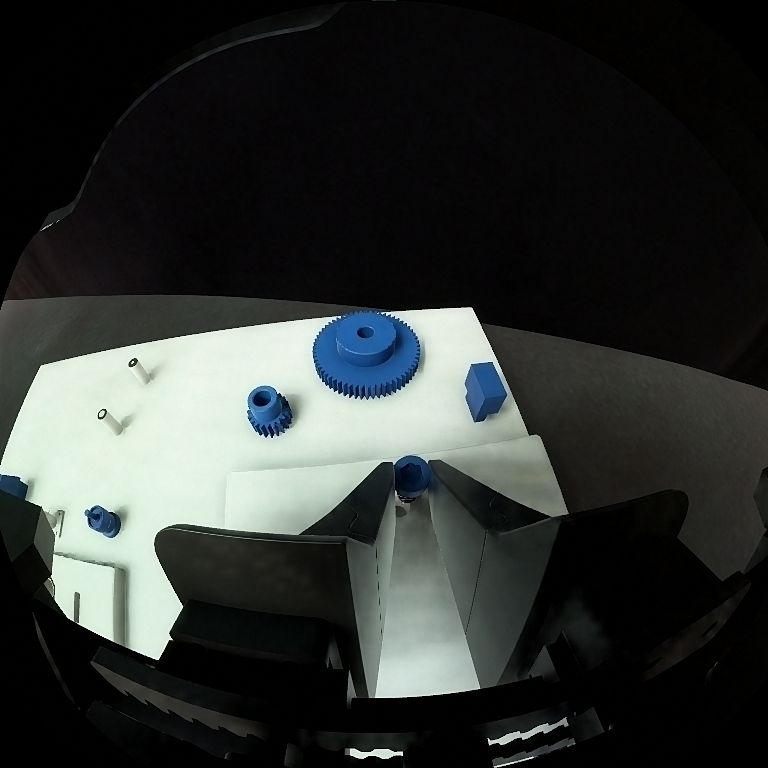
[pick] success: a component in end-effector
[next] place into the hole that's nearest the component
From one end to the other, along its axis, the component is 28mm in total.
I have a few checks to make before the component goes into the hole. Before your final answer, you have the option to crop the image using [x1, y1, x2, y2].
[350, 440, 450, 540]
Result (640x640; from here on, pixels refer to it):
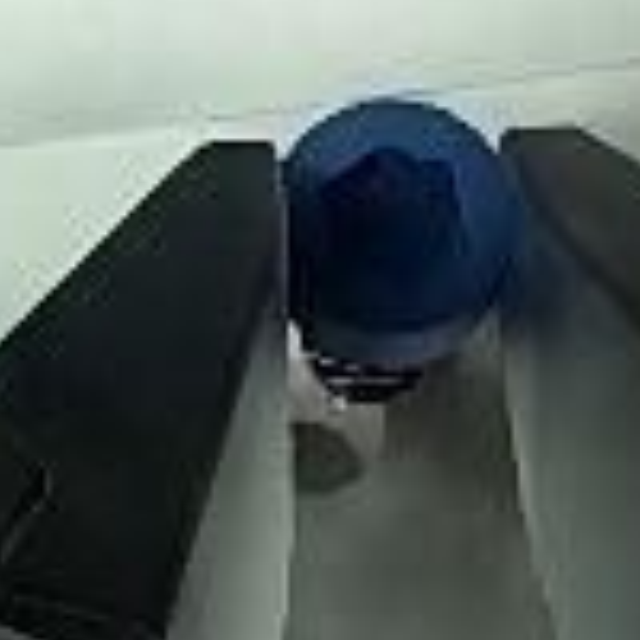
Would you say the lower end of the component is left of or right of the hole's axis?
Right
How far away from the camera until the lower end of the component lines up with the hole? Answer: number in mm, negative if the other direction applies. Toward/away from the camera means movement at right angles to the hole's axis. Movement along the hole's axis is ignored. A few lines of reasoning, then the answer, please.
Bottom at [365, 342], hole at [313, 424]
Gap along the axis ≈ 6.1 mm
Pushed straight in, it lands at [357, 372]
Its miss has a component of 61.0 px away from the camera
Scale that way ≈ 14.52 px/mm
Offset = 61.0 / 14.52 = 4.2 mm
So: -4.2
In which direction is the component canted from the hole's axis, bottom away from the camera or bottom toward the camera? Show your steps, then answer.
Bottom at [365, 342]
20 mm back along its center line: [384, 257]
If it were straight, that would be at [397, 225]
The difference has a component of 33.9 px toward the camera
At about 17.05 px/mm, that's 33.9 / 17.05 = 2.0 mm
Its tail end leans asin(2.0 / 20) = 6° that way, so its bottom points away from the camera
So: Away
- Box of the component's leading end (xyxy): [300, 280, 430, 405]
